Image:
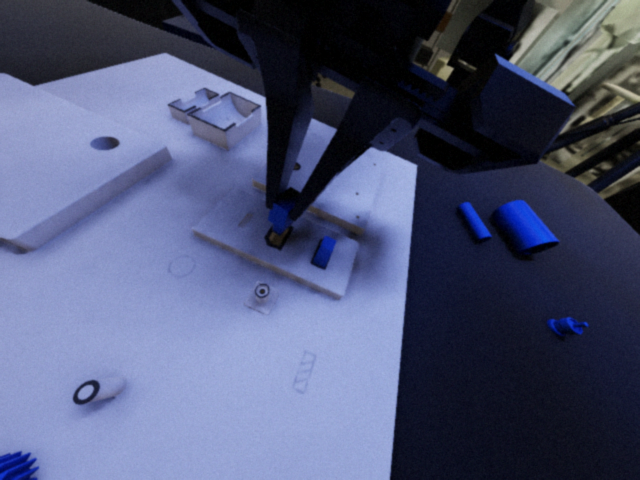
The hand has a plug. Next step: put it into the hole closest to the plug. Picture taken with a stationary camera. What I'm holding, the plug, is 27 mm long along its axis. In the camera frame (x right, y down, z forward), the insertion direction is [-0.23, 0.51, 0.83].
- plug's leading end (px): (281, 226)
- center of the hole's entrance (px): (278, 234)
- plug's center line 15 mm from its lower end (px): (285, 211)
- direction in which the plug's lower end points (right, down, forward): [-0.33, 0.60, 0.73]
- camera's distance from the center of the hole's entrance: 14.8 cm
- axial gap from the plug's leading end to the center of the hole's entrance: 10.5 mm
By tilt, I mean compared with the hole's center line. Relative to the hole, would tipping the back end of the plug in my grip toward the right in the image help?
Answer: No
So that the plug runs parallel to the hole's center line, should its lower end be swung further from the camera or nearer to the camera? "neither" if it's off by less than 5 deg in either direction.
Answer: further
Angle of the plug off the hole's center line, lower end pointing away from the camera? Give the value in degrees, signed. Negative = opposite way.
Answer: -7
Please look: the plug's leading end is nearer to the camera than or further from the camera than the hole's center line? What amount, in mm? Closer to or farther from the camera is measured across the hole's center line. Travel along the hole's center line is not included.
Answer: 0.0 mm
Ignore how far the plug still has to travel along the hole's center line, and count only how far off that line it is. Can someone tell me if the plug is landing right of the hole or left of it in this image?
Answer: It's landing right of it.
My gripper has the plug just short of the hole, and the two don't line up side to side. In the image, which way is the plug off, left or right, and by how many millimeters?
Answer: Right, 1.6 mm
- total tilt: 10 deg
